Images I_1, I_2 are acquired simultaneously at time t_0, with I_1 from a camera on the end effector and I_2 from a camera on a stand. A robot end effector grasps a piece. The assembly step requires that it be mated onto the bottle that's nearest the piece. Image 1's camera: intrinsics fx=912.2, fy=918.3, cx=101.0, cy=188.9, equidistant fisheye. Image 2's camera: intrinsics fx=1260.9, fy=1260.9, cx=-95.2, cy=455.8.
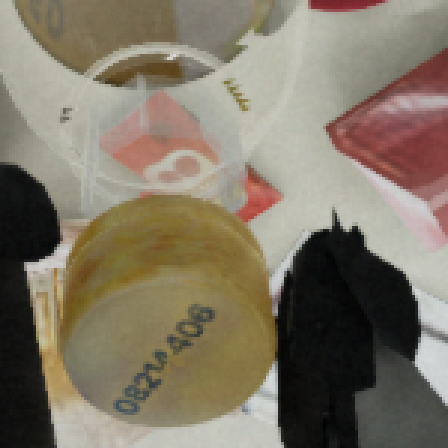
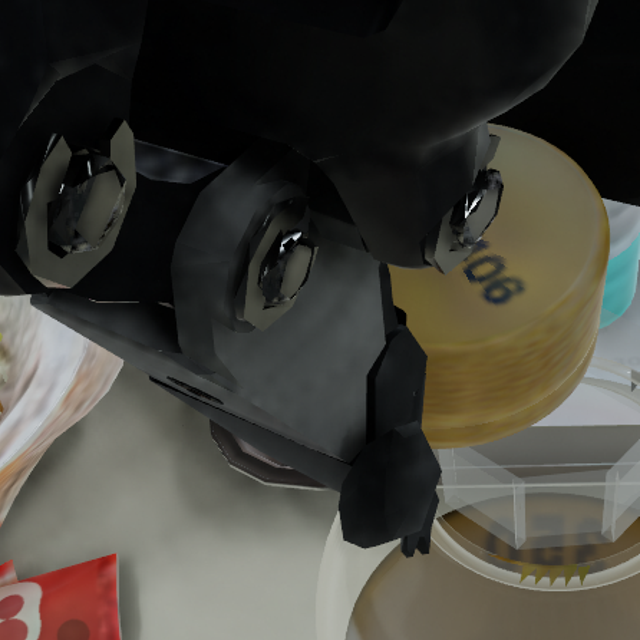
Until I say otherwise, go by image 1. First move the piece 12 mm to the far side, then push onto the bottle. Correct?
Not yet. That move goes the wrong way. Swing the piece's back end 3 degrees to the far side, pivoting on its leading end. Shift the piece 12 mm to the near side. Then guide it straight on.
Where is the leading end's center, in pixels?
(165, 276)
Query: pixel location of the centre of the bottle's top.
(163, 195)
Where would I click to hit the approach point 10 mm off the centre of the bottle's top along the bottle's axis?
(165, 242)
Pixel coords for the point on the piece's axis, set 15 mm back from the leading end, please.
(169, 349)
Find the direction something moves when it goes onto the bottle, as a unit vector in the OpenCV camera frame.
[0.02, -0.60, 0.80]
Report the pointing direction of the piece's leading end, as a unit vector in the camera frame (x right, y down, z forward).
[0.02, -0.56, 0.83]
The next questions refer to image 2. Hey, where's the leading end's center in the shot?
(440, 330)
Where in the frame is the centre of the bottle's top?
(550, 391)
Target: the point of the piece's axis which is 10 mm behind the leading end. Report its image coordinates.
(440, 274)
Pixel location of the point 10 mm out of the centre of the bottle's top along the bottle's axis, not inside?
(552, 335)
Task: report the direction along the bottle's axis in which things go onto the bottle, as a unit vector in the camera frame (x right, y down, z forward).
[0.38, 0.50, 0.78]
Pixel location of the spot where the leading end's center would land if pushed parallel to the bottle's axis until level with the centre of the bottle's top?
(442, 351)
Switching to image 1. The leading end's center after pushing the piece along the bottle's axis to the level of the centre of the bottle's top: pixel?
(164, 258)
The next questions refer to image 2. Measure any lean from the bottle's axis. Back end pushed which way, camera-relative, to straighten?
Away from the camera.
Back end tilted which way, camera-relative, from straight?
Toward the camera.
